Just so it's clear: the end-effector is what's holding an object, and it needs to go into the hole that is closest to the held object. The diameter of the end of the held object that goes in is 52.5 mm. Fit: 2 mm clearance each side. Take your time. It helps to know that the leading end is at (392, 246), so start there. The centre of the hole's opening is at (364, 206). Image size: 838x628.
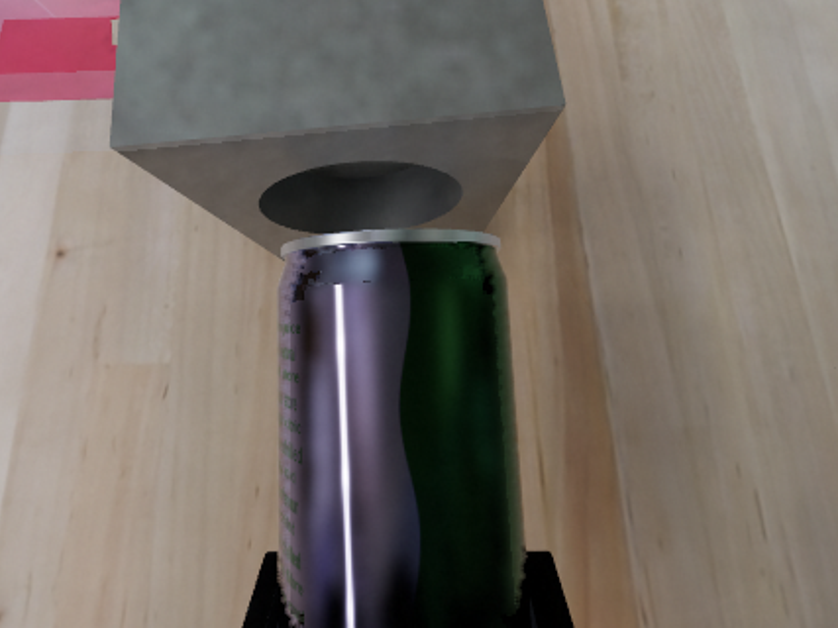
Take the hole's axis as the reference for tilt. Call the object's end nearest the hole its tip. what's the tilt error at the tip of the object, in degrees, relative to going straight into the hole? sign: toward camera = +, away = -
+7°

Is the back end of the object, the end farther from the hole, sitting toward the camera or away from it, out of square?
Away from it

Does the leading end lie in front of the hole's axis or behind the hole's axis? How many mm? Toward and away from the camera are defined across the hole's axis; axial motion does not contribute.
15.7 mm in front

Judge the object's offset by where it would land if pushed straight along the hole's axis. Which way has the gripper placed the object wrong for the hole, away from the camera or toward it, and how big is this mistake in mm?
Toward the camera, 15.7 mm.

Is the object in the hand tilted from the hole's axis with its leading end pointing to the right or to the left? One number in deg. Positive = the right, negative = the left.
3

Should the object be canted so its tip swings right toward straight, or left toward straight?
Left

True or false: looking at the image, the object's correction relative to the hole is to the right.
False

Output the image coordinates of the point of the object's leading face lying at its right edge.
(495, 242)

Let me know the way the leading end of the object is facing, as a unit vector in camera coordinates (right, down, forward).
[-0.04, -0.99, 0.11]

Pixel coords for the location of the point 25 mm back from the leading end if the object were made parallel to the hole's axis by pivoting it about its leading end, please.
(403, 353)

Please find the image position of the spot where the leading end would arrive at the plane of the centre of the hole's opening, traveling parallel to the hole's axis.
(386, 182)
